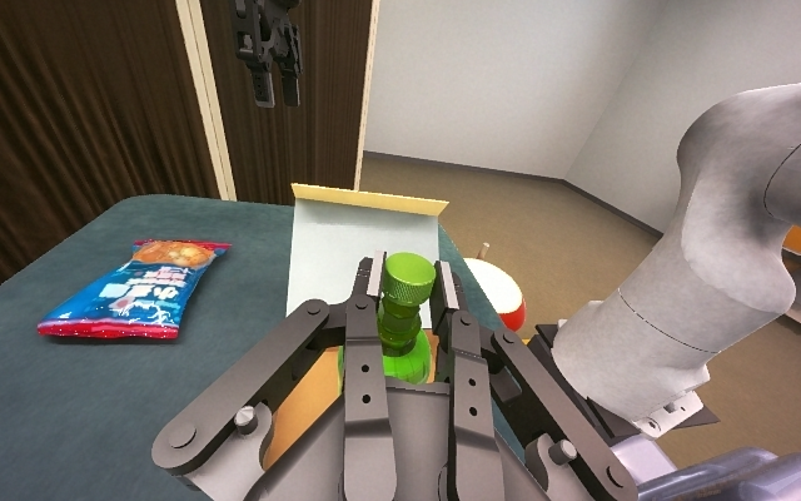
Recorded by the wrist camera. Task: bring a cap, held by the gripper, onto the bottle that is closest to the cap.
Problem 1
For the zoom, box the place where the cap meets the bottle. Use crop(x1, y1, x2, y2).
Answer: crop(340, 230, 470, 360)
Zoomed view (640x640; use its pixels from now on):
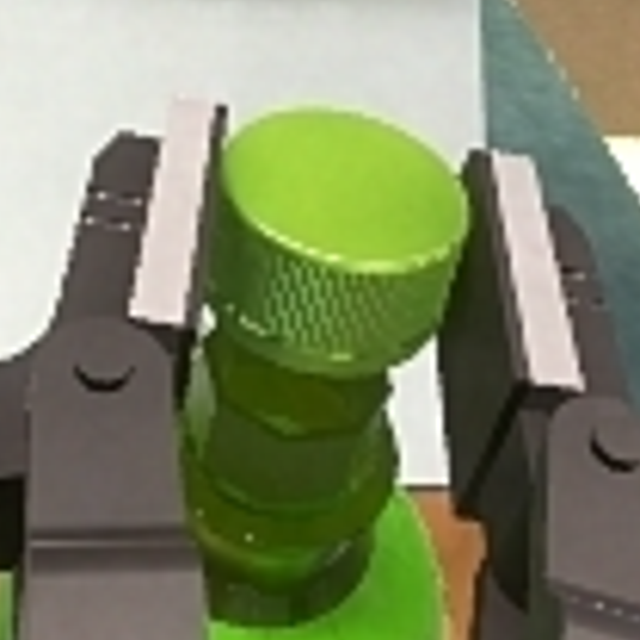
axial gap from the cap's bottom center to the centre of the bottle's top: 12.6 mm
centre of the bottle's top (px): (297, 364)
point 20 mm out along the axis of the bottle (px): (331, 247)
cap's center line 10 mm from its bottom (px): (336, 218)
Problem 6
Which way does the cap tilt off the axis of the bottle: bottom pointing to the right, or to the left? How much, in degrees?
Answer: 1 degree right
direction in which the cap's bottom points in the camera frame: [-0.19, 0.81, 0.55]
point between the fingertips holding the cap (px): (333, 219)
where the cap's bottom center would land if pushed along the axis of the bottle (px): (297, 353)
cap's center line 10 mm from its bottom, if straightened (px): (337, 220)
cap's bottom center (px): (318, 281)
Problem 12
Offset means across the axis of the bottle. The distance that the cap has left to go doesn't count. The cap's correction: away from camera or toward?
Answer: Toward the camera.
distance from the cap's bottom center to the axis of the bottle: 1.8 mm
